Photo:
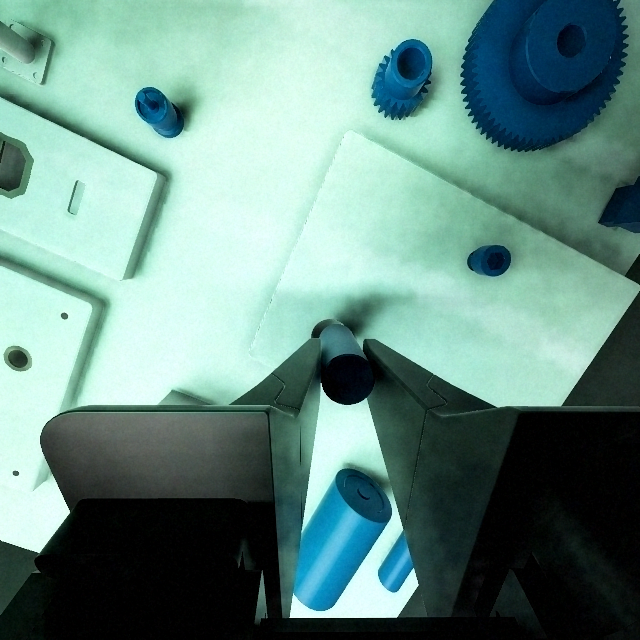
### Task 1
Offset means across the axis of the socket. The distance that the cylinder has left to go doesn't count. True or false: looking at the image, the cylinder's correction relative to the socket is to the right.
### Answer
False
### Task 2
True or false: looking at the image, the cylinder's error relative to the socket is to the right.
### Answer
True
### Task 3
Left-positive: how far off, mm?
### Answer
-2.5 mm
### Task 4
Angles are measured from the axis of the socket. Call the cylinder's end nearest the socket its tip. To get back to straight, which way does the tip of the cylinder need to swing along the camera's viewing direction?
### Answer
Toward the camera
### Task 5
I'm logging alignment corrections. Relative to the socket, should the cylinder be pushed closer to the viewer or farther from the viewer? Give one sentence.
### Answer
It should be pushed closer to the viewer.
